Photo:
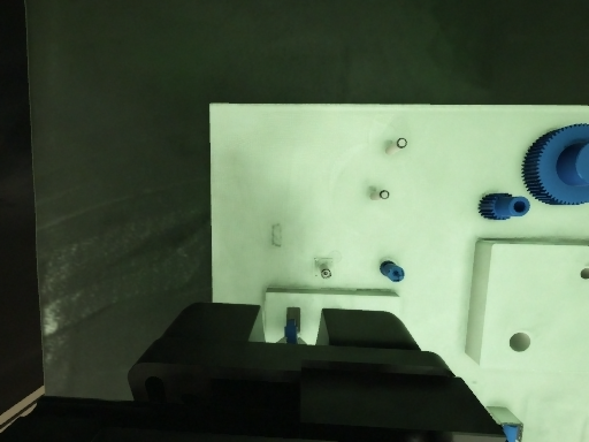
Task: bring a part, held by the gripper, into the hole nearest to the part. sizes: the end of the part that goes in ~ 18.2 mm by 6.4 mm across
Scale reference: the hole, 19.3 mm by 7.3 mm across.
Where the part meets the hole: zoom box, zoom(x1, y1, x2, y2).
zoom(240, 290, 360, 410)
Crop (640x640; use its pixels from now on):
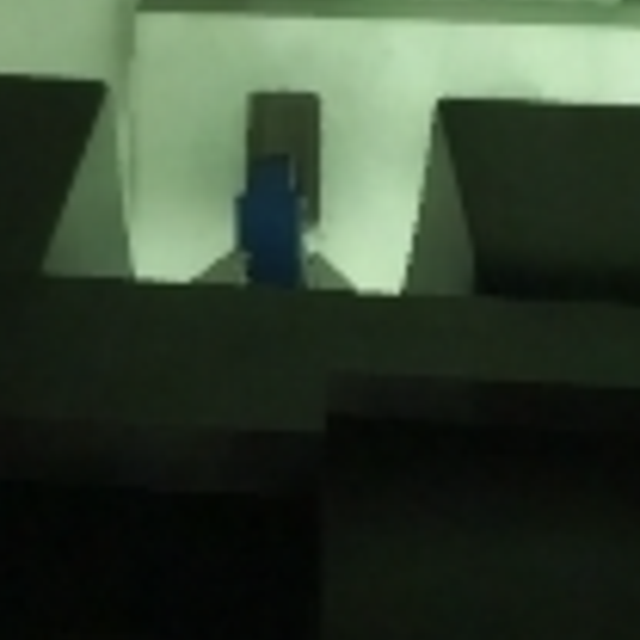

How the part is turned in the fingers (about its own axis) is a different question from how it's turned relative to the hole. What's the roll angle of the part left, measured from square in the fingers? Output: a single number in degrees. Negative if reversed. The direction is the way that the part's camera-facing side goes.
9

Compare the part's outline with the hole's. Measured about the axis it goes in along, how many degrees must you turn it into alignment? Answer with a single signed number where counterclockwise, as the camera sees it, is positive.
-8 degrees

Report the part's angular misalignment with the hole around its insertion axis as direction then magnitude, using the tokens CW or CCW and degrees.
CCW 8

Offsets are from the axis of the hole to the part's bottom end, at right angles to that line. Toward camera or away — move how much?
5.5 mm toward the camera.

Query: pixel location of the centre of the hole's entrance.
(283, 161)

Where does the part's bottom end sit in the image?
(278, 209)

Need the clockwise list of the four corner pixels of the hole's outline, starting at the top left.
(262, 103), (307, 105), (304, 218), (259, 217)

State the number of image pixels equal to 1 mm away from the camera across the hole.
5.9

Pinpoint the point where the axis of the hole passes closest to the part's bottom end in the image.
(282, 176)

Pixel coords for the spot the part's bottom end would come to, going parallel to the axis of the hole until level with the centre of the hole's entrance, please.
(279, 193)
